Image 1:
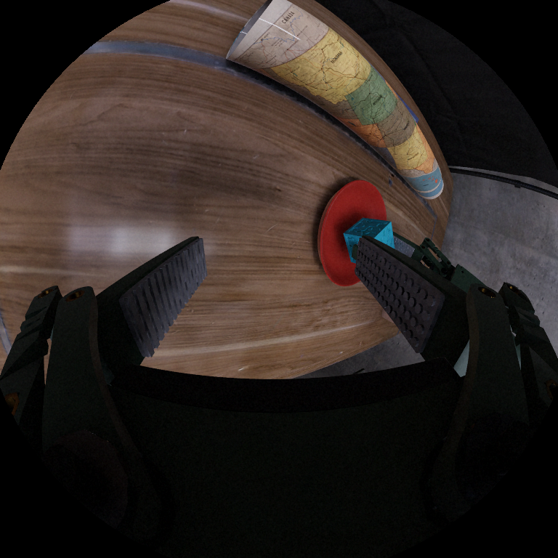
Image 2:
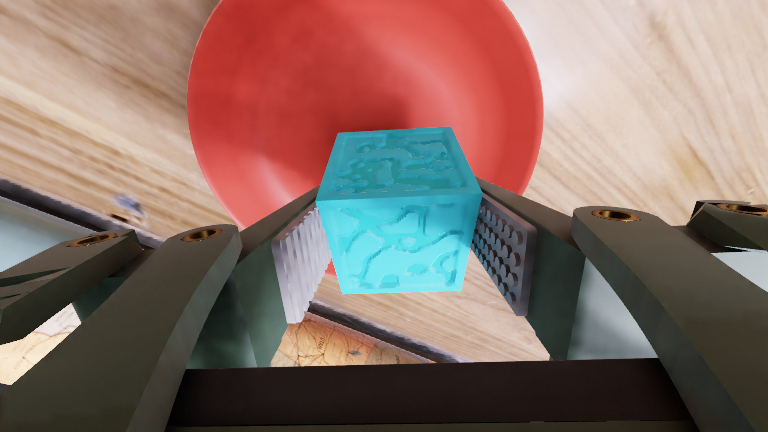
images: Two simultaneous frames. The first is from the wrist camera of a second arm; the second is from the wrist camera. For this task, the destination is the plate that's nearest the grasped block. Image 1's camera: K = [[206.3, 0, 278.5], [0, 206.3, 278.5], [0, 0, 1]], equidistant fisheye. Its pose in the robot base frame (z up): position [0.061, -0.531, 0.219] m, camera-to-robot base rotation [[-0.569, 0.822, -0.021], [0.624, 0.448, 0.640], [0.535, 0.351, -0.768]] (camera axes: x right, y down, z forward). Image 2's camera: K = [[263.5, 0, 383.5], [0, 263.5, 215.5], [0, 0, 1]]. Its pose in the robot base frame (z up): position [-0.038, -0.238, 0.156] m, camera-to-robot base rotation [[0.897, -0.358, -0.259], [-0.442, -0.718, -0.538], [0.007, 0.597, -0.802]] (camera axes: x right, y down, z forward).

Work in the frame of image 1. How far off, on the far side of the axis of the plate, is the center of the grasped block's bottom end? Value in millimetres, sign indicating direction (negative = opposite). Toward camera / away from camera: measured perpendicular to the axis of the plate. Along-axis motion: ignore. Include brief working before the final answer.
Image 1: leading end at (357, 239), plate at (360, 235)
Image 2: leading end at (395, 177), plate at (368, 172)
Let g be the gap along the axis, d the offset away from image 1's camera, and s the offset downward in image 1
s ≈ 7.7 mm
In image 1 it looks -3.1 mm out along the axis: 0.83 g + 0.56 d - 0.01 s = -3.1
In image 2 it looks 13.9 mm across the axis (right is positive): -0.88 d + 0.48 s = 13.9
Solving: g = 4.2 mm, d = -11.6 mm
Answer: -11.6
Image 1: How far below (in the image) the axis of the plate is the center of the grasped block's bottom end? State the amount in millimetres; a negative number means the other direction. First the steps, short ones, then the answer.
Leading end at (357, 239), plate at (360, 235)
Gap along the axis ≈ 4.3 mm
Pushed straight in, it lands at (354, 238)
Its miss has a component of 4.9 px toward the bottom of the picture
Scale that way ≈ 0.64 px/mm
Offset = 4.9 / 0.64 = 7.7 mm
Answer: +7.7
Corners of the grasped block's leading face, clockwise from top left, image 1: (343, 233), (362, 217), (368, 245), (350, 262)
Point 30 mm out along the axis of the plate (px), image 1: (376, 239)
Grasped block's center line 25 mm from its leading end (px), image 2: (397, 209)
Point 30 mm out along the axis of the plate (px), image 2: (365, 205)
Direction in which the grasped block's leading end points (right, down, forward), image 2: [0.01, -0.65, 0.76]
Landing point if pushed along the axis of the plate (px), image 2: (395, 173)
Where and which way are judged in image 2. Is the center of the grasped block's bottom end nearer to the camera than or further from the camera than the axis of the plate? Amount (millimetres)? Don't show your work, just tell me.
0.5 mm further
